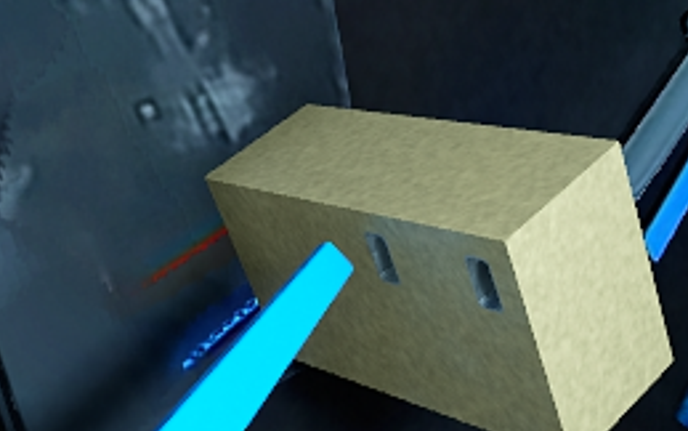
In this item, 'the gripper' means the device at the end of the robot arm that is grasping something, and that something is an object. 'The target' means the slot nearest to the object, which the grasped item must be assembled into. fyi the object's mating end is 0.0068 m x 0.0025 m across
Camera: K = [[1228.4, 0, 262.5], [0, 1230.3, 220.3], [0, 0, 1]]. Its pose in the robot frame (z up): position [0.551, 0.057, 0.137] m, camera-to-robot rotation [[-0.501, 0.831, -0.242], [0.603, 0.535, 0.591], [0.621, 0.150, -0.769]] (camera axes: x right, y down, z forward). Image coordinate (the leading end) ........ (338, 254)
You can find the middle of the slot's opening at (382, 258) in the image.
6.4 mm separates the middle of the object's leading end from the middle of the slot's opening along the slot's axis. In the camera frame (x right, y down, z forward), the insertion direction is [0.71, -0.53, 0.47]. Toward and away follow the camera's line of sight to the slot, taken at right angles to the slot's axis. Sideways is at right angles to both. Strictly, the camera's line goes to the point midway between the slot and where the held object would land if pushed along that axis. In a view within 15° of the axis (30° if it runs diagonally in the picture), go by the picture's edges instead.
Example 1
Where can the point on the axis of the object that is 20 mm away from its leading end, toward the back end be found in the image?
(274, 336)

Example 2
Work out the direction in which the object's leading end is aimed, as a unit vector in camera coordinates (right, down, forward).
[0.47, -0.53, 0.70]

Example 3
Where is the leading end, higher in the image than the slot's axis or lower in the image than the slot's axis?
Higher

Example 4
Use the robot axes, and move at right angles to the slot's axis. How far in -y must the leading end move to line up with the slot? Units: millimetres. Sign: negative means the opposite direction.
-4

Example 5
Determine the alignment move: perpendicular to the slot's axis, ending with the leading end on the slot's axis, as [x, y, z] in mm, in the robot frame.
[2.0, 4.3, 1.1]

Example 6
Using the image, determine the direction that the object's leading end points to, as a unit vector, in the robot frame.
[-0.85, 0.42, -0.33]

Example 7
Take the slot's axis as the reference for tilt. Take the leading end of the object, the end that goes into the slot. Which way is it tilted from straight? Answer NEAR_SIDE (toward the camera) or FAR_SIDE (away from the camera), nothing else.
FAR_SIDE

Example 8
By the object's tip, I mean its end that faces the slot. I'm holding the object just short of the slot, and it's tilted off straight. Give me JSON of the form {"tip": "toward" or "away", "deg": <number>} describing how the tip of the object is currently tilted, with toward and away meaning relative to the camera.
{"tip": "away", "deg": 17}

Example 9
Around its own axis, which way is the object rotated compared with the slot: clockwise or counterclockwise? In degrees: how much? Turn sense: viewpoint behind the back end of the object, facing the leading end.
17 deg counterclockwise

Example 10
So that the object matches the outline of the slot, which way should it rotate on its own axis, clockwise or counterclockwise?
Clockwise
